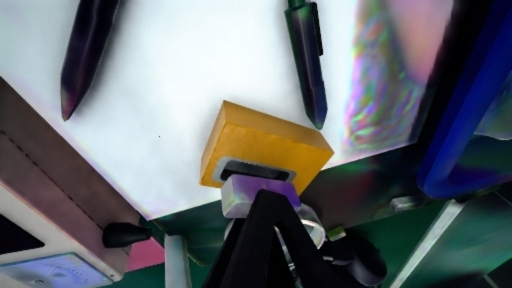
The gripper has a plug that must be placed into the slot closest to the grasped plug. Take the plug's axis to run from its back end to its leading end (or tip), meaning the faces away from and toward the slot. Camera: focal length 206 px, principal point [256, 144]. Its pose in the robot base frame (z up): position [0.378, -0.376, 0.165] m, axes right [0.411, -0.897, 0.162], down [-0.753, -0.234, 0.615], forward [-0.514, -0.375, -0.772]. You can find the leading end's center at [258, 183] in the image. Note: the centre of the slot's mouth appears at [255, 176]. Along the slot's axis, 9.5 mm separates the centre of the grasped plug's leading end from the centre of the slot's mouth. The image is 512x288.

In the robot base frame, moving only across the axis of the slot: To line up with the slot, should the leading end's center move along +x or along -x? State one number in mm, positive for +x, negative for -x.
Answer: -3.9
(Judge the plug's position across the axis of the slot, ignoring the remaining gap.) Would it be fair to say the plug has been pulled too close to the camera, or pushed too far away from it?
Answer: pulled
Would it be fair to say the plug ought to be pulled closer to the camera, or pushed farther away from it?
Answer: pushed
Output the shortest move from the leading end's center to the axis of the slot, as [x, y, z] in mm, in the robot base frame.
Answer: [-3.9, -2.2, 0.0]
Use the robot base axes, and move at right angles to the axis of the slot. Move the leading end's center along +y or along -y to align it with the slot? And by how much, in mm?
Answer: 2.2 mm -y
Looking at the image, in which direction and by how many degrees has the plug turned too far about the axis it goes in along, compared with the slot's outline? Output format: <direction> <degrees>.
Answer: clockwise 4
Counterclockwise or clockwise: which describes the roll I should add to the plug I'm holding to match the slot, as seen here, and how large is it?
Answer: Counterclockwise, 4°.
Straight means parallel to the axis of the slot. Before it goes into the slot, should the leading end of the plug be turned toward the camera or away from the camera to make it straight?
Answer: away
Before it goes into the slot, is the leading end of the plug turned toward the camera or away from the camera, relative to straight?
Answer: toward
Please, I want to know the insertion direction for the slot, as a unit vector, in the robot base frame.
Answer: [0.00, 0.00, -1.00]
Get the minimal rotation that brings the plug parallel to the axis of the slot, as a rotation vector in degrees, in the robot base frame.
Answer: [-6, 7, 0]
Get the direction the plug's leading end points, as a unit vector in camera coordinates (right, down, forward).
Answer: [-0.20, -0.73, 0.66]
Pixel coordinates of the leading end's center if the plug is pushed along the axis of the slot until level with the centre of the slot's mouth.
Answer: [255, 170]
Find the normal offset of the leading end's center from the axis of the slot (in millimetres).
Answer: 4.5
